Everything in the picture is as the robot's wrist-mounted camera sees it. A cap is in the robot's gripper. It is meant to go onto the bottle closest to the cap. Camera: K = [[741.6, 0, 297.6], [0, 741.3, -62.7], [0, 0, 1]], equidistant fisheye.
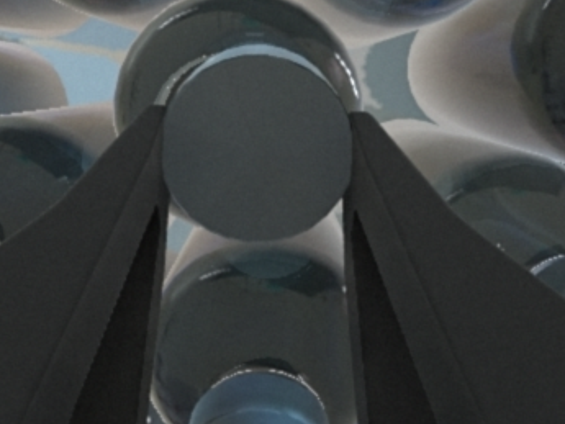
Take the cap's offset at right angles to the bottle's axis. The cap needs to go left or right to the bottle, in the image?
Left
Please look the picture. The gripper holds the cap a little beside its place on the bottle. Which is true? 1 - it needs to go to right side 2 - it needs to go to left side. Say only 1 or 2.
2
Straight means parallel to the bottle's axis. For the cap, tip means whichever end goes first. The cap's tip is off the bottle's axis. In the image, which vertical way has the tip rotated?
Up
